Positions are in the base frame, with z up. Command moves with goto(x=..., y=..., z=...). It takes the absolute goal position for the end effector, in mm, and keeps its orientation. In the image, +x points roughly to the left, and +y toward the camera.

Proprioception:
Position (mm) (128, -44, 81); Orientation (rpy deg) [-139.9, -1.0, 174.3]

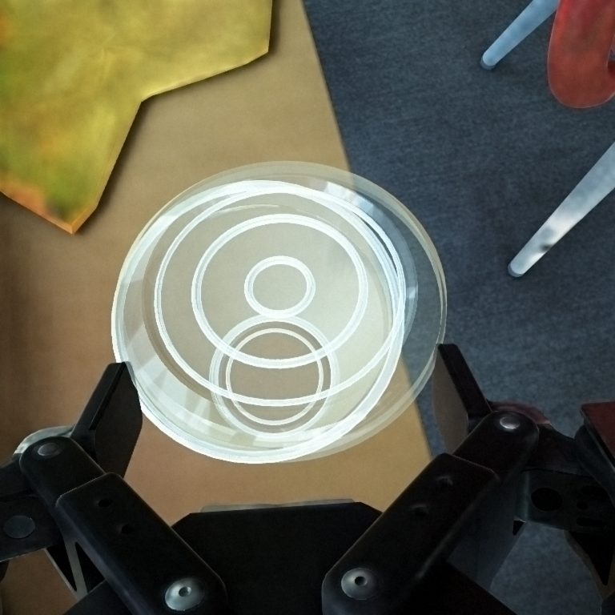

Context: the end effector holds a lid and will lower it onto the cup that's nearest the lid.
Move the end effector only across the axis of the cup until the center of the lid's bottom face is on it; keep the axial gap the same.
goto(x=136, y=-45, z=81)
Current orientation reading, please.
[-139.9, -1.0, 174.3]
